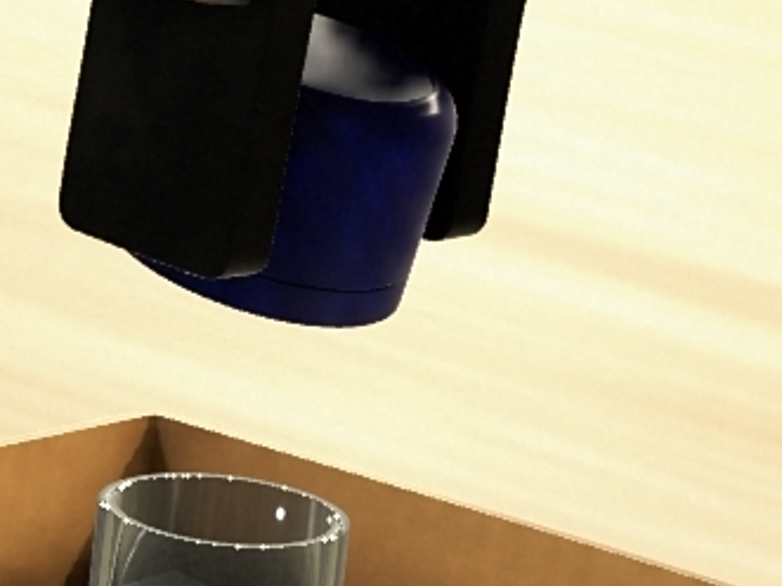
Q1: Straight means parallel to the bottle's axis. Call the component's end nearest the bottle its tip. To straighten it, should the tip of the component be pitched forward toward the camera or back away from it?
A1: The tip should be pitched forward toward the camera.
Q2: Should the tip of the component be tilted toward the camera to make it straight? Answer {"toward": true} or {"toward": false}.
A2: {"toward": true}
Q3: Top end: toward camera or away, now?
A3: toward
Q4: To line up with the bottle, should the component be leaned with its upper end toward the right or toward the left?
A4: Its upper end should be leaned toward the left.
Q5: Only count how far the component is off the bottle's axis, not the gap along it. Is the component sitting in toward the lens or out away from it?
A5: out
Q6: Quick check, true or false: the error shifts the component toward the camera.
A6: False
